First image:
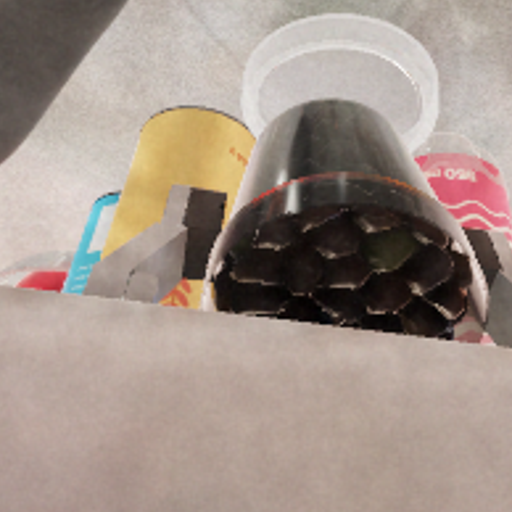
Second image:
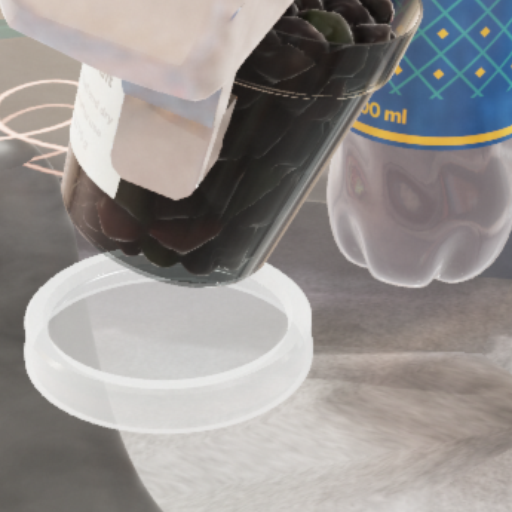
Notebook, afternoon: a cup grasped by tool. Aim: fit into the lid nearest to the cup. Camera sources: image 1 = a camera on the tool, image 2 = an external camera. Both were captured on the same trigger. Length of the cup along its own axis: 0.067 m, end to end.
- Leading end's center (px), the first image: [328, 166]
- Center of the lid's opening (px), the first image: [338, 113]
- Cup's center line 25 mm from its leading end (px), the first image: [333, 212]
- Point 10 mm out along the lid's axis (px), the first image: [338, 135]
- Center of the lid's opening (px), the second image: [167, 310]
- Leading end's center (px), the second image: [165, 217]
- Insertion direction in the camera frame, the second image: [0.04, 0.81, 0.58]
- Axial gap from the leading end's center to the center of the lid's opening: 23.3 mm
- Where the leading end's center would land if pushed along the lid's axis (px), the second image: [167, 304]
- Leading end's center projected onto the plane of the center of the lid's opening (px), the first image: [330, 114]

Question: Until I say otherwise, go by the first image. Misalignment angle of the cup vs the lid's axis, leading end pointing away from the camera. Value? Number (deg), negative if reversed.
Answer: 20.2

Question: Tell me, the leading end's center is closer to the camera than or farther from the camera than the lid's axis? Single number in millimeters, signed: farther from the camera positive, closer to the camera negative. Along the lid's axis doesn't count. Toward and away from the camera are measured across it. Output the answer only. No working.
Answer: 0.5

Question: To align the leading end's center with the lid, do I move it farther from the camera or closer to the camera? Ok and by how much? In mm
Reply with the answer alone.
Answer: 0.5 mm closer

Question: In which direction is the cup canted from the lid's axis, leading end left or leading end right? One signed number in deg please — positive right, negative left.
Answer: -4.5

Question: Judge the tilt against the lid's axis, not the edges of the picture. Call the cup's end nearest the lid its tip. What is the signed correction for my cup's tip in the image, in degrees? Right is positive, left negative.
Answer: 4.5°

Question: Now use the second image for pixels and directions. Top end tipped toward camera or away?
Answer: toward

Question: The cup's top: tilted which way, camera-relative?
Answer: Toward the camera.
